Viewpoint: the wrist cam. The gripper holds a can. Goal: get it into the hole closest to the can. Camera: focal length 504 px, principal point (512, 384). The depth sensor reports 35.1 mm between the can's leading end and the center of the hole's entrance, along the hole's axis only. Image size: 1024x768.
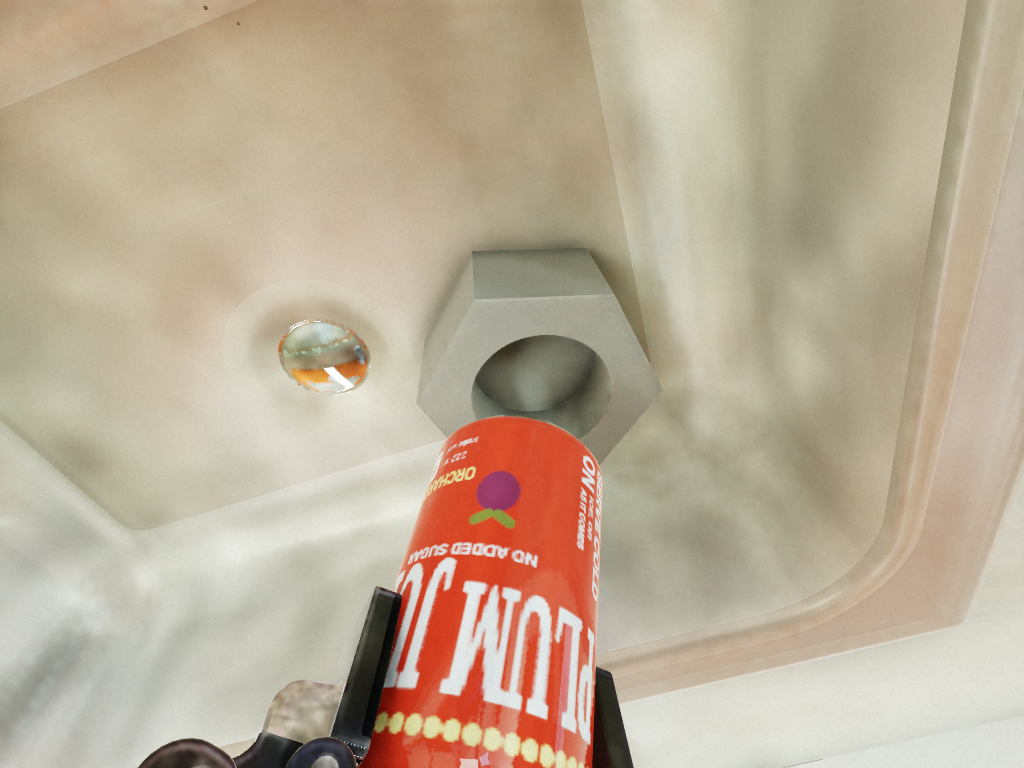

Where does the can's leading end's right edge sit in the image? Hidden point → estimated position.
(591, 462)
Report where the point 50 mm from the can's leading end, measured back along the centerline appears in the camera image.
(496, 599)
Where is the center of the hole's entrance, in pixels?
(541, 397)
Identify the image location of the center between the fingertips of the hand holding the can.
(483, 640)
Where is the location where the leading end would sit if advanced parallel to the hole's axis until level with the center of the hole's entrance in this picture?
(513, 402)
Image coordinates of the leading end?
(521, 460)
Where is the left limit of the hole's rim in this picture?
(472, 409)
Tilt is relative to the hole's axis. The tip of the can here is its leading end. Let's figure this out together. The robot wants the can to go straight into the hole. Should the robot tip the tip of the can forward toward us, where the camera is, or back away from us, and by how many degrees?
Back away from us, 8 degrees.
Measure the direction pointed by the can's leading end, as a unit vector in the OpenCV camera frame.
[0.16, -0.68, 0.72]
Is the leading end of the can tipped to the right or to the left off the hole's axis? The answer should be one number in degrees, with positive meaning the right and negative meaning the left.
15
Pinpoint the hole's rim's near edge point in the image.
(532, 336)
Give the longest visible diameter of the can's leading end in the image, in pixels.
139 px
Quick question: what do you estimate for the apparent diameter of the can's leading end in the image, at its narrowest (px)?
86 px
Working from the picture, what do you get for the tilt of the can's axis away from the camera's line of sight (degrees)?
52 degrees
